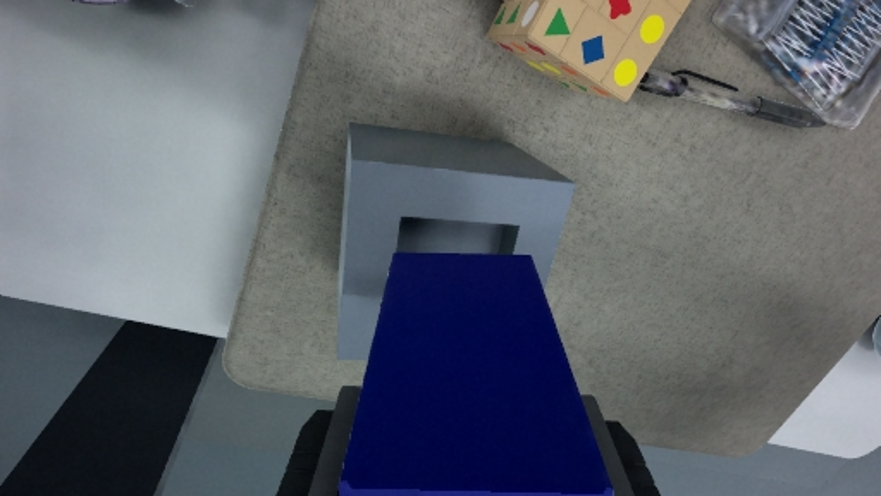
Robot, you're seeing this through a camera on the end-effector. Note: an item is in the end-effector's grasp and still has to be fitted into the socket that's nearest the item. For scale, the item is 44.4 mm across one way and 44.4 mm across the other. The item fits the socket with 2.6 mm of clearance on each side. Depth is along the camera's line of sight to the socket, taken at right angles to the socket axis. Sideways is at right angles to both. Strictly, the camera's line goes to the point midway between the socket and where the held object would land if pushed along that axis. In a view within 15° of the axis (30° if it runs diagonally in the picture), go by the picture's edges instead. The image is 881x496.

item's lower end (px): (459, 309)
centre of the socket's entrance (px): (451, 275)
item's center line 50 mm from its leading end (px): (464, 434)
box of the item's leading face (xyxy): [392, 250, 532, 360]
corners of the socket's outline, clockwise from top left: (400, 215), (520, 224), (495, 325), (386, 324)
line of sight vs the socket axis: 32 deg
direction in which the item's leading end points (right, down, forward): [0.02, -0.47, 0.88]
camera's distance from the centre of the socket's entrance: 18.0 cm
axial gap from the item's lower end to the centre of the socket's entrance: 0.0331 m
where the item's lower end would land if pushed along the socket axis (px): (440, 264)
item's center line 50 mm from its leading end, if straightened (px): (510, 425)
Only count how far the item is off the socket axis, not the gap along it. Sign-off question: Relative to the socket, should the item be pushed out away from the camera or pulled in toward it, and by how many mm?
Out away from the camera, 7.4 mm
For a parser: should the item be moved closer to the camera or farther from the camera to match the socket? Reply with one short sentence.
It should be moved farther from the camera.
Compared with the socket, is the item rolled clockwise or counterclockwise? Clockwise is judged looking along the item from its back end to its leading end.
counterclockwise
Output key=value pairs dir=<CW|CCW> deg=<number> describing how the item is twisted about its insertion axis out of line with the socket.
dir=CCW deg=9
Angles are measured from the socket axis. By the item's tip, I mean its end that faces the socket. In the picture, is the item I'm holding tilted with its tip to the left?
No
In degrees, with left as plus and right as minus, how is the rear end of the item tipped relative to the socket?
+12°
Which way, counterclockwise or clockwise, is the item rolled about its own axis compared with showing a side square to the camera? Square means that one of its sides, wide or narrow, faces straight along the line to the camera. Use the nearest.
clockwise
